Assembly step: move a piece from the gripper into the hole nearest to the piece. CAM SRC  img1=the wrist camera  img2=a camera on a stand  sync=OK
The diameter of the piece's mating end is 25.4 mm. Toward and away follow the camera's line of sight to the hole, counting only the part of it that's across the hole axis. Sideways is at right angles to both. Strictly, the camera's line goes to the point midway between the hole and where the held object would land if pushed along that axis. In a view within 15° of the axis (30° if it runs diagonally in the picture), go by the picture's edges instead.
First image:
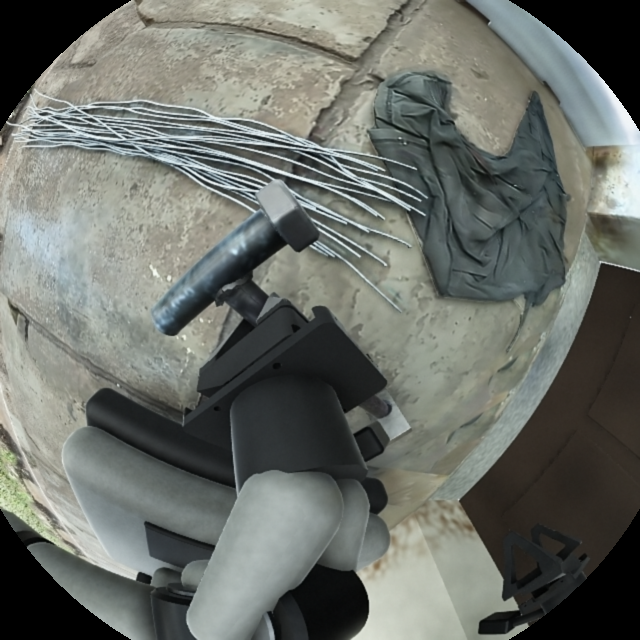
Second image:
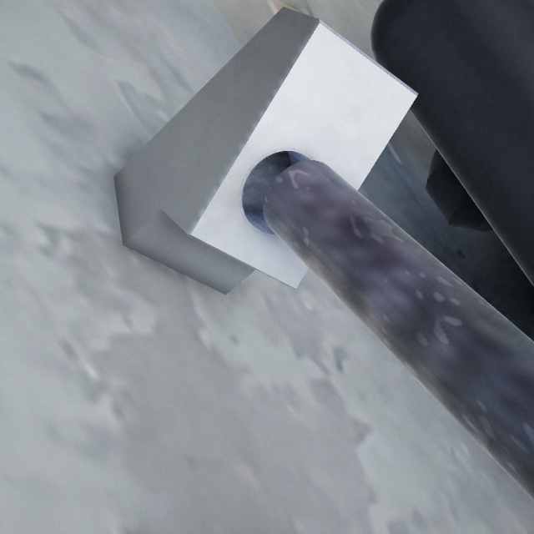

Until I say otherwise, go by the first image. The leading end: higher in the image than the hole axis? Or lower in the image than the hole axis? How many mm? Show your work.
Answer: Leading end at (380, 410), hole at (382, 408)
Gap along the axis ≈ 2.4 mm
Pushed straight in, it lands at (380, 410)
Its miss has a component of 2.1 px down in the image
Scale that way ≈ 0.65 px/mm
Offset = 2.1 / 0.65 = 3.2 mm
Final answer: 3.2 mm lower
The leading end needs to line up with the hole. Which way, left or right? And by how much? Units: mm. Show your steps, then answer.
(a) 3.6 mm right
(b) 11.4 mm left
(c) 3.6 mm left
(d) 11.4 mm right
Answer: Leading end at (380, 410), hole at (382, 408)
Gap along the axis ≈ 2.4 mm
Pushed straight in, it lands at (380, 410)
Its miss has a component of 2.5 px left
Scale that way ≈ 0.69 px/mm
Offset = 2.5 / 0.69 = 3.6 mm
Final answer: a
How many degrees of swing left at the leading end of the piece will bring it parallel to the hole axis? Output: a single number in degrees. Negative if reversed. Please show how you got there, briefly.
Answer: Leading end at (380, 410)
50 mm back along its center line: (365, 398)
If it were straight, that would be at (372, 399)
The difference has a component of 6.3 px left
At about 0.78 px/mm, that's 6.3 / 0.78 = 8.1 mm
Its rear end leans asin(8.1 / 50) = 9° that way, so its leading end points right
Final answer: +9
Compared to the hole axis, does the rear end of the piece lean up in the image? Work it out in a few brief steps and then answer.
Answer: Leading end at (380, 410)
50 mm back along its center line: (365, 398)
If it were straight, that would be at (372, 399)
The difference has a component of 1.8 px up in the image
At about 0.73 px/mm, that's 1.8 / 0.73 = 2.5 mm
Its rear end leans asin(2.5 / 50) = 3° that way, so its leading end points down in the image
Final answer: Yes
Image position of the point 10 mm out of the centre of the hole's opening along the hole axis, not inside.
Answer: (381, 406)
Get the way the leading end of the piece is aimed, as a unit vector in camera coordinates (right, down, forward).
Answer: [0.55, 0.57, 0.61]
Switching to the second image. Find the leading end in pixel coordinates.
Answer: (299, 197)
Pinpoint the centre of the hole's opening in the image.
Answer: (281, 193)
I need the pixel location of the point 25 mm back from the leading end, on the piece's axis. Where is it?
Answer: (343, 239)
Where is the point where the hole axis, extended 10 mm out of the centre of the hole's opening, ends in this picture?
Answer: (297, 204)
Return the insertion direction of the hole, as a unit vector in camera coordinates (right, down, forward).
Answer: [-0.43, -0.38, 0.82]
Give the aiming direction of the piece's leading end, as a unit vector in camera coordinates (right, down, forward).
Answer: [-0.46, -0.52, 0.72]
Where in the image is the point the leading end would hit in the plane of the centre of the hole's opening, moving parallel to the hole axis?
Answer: (295, 195)
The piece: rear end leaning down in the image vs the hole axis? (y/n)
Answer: Yes
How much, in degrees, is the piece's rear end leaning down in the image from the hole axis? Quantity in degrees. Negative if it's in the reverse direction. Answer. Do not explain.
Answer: +6
